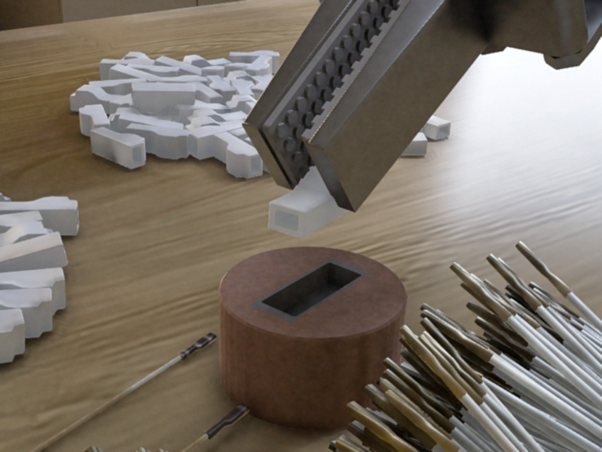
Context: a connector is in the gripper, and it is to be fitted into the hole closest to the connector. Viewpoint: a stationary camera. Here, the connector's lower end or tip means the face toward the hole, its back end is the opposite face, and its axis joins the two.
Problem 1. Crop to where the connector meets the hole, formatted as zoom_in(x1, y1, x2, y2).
zoom_in(180, 140, 400, 360)
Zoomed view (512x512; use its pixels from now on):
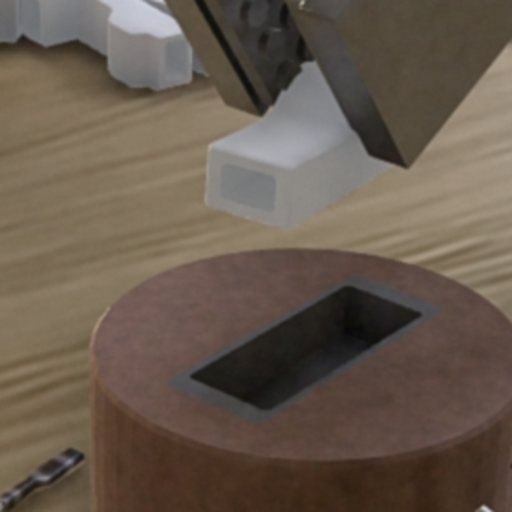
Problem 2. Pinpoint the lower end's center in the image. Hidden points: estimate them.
(314, 179)
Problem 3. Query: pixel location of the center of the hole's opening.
(309, 344)
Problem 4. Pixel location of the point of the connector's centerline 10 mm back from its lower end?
(321, 87)
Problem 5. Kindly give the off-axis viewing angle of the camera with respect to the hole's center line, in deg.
61 deg
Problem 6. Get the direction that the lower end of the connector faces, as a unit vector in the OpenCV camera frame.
[-0.07, 0.92, 0.38]
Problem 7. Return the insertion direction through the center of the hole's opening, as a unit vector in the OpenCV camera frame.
[-0.03, 0.90, 0.43]
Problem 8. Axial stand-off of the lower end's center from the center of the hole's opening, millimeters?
19.5 mm
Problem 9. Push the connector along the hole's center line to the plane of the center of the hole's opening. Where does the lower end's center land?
(307, 346)
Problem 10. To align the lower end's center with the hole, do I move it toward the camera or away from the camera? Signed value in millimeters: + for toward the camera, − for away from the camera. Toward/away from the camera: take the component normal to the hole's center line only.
-0.4
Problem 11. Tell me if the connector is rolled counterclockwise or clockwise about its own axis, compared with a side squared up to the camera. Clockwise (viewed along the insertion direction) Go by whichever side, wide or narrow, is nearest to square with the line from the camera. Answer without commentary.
Clockwise
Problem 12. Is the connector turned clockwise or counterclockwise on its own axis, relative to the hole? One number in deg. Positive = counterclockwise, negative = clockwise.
+8
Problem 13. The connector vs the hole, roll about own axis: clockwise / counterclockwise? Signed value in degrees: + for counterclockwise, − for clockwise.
+8
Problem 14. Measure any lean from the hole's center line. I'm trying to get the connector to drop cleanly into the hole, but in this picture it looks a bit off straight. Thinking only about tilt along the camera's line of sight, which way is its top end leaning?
Away from the camera
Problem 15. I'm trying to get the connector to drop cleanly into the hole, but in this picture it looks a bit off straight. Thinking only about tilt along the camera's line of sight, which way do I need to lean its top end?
Toward the camera
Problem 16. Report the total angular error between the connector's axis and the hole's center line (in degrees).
3 deg
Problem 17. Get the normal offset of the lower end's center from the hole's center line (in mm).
0.5 mm
